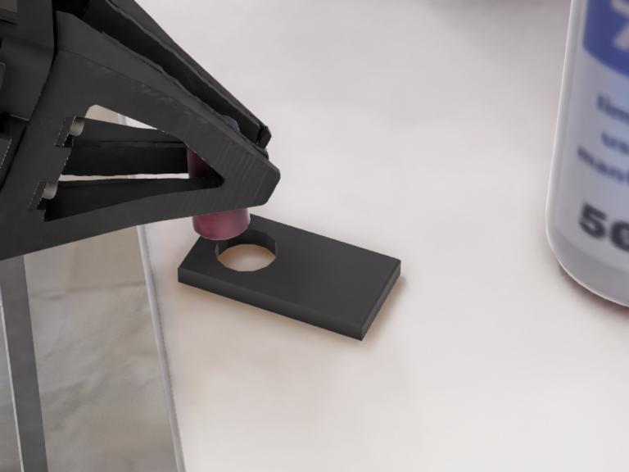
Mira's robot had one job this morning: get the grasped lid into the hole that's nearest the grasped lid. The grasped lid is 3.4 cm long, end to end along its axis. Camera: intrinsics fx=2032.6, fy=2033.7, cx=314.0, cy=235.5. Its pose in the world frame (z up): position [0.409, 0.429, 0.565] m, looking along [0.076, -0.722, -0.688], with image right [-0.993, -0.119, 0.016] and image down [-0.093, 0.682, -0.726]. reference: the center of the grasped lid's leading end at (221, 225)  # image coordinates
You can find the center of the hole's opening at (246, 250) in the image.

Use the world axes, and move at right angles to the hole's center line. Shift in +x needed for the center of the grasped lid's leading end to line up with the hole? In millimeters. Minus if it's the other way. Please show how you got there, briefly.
Move right ≈ 7.1 mm, along [-0.99, -0.16, 0.00]
Move away from the camera ≈ -2.8 mm, along [0.16, -0.99, 0.00]
x: 7.1 × -0.99 + -2.8 × 0.16 = -7.5 mm
So: -7.5
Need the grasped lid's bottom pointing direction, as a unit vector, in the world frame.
[-0.08, 0.12, -0.99]
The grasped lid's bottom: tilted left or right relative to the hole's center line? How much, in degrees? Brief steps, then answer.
Bottom at (221, 225)
10 mm back along its center line: (218, 196)
If it were straight, that would be at (220, 199)
The difference has a component of 2.2 px left
At about 3.54 px/mm, that's 2.2 / 3.54 = 0.6 mm
Its rear end leans asin(0.6 / 10) = 3° that way, so its bottom points right
So: 3° right
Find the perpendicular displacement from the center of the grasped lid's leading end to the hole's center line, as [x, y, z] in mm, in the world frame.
[-7.4, 1.7, 0.0]
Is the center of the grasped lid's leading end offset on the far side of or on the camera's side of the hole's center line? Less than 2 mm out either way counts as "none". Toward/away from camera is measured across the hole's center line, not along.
Far side
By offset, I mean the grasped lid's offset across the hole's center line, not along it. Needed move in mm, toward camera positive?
2.8 mm
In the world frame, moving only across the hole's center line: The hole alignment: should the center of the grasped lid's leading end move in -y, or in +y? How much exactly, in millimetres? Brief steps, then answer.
Move right ≈ 7.1 mm, along [-0.99, -0.16, 0.00]
Move away from the camera ≈ -2.8 mm, along [0.16, -0.99, 0.00]
y: 7.1 × -0.16 + -2.8 × -0.99 = 1.6 mm
So: 1.6 mm +y
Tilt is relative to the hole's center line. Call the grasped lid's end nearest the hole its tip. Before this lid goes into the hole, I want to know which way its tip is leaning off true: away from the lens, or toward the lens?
Toward the lens
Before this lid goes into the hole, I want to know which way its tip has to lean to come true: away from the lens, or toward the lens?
Away from the lens
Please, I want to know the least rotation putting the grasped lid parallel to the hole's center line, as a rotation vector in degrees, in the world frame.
[-7, -5, 0]
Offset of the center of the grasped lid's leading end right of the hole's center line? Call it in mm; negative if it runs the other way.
-7.1
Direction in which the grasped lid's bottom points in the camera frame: [0.05, 0.81, 0.59]
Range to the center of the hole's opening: 58.5 cm
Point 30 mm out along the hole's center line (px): (245, 172)
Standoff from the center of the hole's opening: 7.4 mm
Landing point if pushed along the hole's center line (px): (221, 243)
